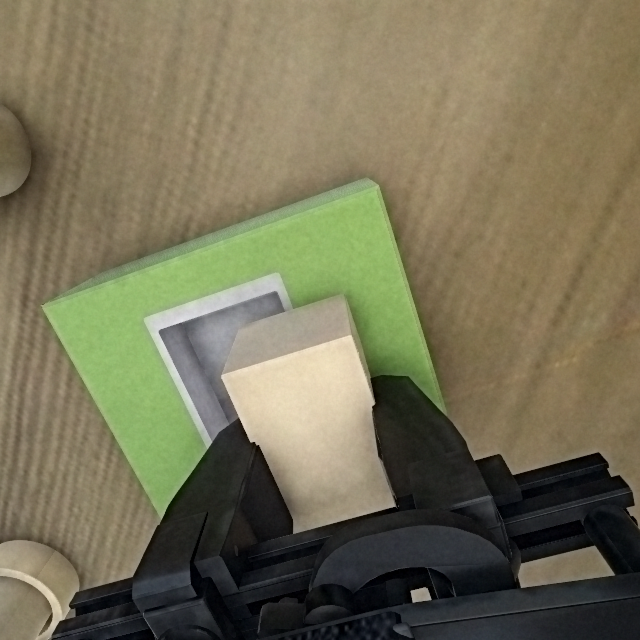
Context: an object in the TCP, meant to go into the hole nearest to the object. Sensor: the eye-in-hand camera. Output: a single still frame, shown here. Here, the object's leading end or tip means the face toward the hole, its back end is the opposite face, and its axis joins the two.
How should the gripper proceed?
Move the object 18 mm left and 6 mm away from the camera. Then push it straight in.
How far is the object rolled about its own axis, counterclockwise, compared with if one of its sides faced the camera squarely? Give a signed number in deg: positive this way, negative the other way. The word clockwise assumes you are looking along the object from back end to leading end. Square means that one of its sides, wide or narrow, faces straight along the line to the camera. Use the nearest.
16
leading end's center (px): (328, 408)
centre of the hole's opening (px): (262, 416)
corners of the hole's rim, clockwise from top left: (157, 330), (276, 290), (356, 492), (251, 521)
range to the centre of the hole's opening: 14.4 cm
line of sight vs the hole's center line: 31°
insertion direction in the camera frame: [0.01, -0.33, 0.94]
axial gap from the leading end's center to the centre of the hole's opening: 1 mm
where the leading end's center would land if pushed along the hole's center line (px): (328, 406)
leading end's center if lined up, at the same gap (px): (262, 418)
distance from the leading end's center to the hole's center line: 19 mm
